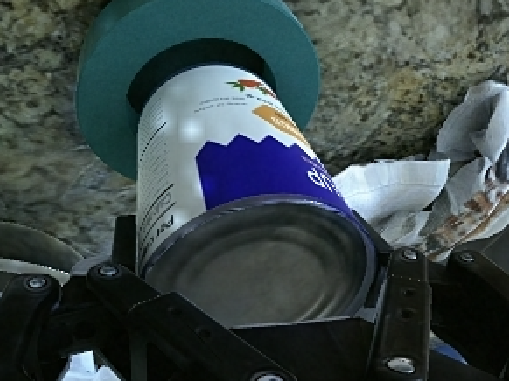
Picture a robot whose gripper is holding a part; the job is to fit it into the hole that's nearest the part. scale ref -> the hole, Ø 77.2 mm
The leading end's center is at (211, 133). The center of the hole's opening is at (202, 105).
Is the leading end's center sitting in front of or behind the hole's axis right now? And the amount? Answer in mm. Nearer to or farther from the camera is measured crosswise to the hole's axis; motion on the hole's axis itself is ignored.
10.8 mm behind

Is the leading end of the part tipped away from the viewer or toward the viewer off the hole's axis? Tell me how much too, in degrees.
15° away

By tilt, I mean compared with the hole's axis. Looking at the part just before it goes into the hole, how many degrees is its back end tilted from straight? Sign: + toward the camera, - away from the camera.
+15°

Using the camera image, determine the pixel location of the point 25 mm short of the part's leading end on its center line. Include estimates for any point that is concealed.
(219, 158)

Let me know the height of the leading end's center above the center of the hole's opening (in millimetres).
9.7

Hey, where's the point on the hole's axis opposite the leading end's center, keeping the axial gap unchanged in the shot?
(206, 117)

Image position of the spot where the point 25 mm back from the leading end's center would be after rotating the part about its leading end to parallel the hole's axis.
(221, 168)

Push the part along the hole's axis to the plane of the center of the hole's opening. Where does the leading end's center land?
(208, 121)
